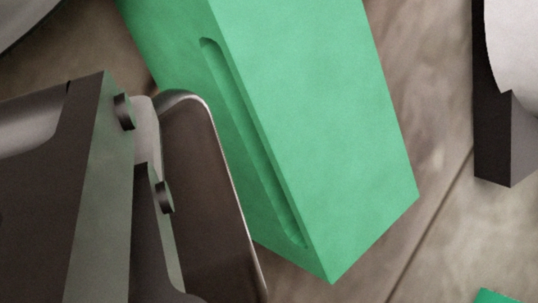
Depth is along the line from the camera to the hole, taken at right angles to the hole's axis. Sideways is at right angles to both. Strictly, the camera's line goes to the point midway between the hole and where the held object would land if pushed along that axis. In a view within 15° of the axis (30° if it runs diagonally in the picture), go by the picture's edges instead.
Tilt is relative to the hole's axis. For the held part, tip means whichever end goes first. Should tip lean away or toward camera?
toward
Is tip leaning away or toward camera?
away
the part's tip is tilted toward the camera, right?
no
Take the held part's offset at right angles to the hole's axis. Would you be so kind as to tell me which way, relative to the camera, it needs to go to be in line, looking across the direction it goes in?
Away from the camera
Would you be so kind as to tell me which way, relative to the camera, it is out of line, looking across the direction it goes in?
Toward the camera
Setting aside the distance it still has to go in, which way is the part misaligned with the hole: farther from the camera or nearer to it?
Nearer
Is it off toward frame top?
No
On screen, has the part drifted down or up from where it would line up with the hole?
Down
